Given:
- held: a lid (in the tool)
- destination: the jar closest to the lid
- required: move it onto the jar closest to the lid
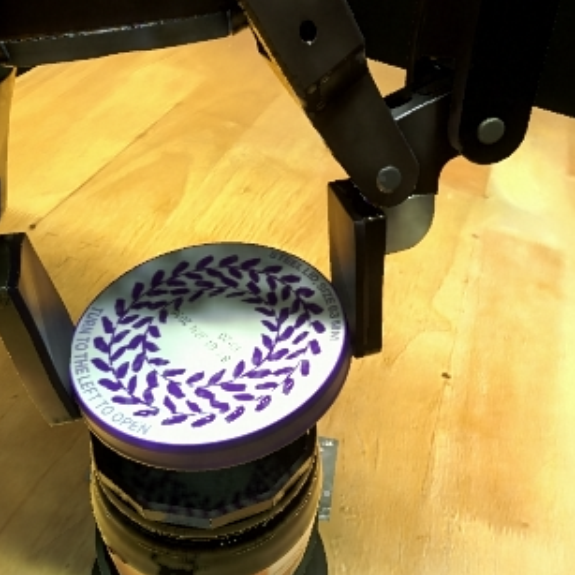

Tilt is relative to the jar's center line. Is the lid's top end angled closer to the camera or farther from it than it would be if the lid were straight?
It's angled farther from the camera.
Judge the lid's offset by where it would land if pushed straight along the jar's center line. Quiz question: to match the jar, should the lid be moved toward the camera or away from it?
Toward it
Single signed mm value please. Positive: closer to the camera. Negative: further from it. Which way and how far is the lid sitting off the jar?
-4
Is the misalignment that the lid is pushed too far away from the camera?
Yes
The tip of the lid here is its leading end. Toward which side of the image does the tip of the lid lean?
Right
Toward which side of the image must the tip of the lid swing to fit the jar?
Left
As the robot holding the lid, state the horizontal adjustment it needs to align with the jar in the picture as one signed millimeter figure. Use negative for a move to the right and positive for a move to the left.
+3 mm
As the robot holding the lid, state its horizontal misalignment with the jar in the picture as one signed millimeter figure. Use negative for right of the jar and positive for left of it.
-3 mm
